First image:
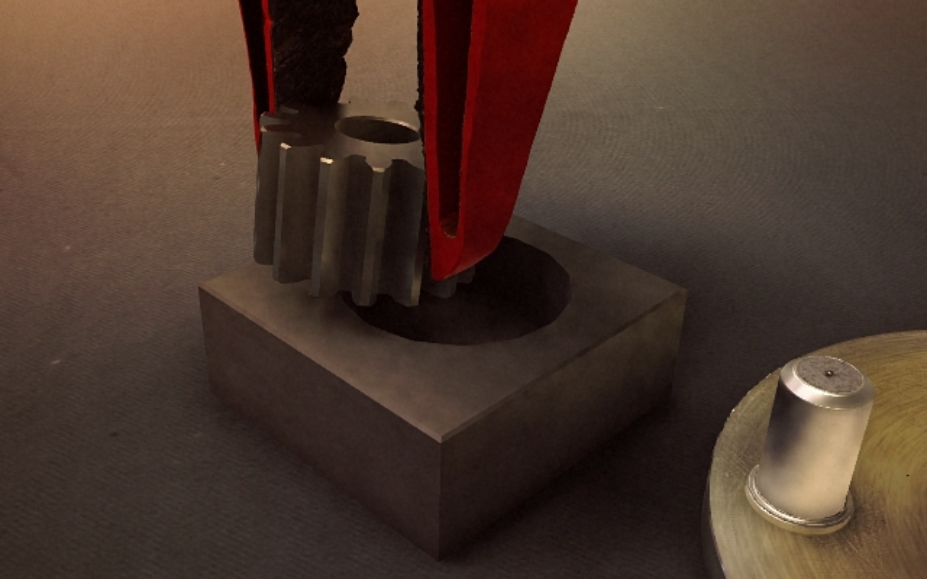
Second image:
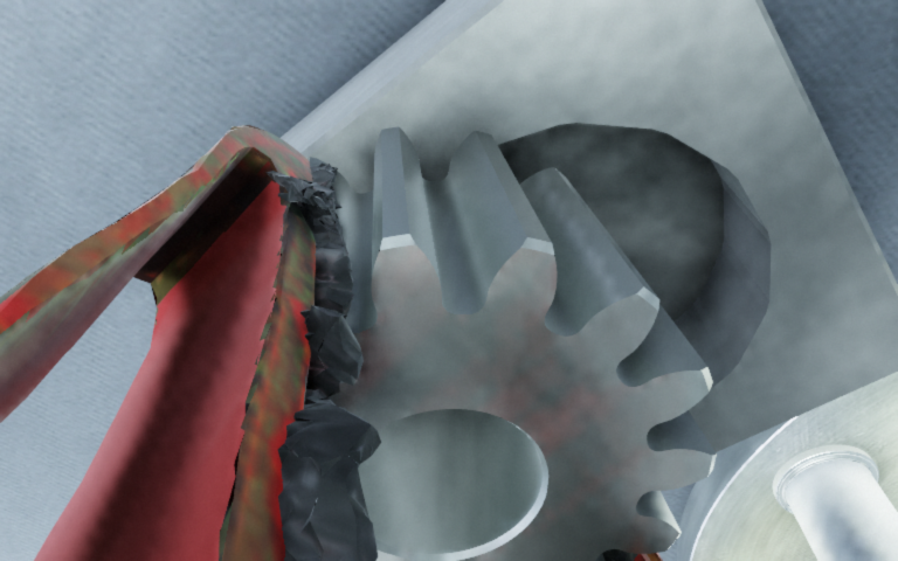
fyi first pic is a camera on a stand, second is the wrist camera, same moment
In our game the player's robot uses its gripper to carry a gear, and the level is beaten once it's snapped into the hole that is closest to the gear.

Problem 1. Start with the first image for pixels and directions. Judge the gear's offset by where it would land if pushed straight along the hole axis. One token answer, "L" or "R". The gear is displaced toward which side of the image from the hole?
L
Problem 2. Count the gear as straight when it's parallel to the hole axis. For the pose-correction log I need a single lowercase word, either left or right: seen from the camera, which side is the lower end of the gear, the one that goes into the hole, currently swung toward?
left
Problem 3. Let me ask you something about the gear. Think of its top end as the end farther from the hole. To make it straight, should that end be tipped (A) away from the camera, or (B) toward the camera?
B
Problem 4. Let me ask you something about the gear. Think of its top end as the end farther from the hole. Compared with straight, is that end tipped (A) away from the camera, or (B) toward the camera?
A
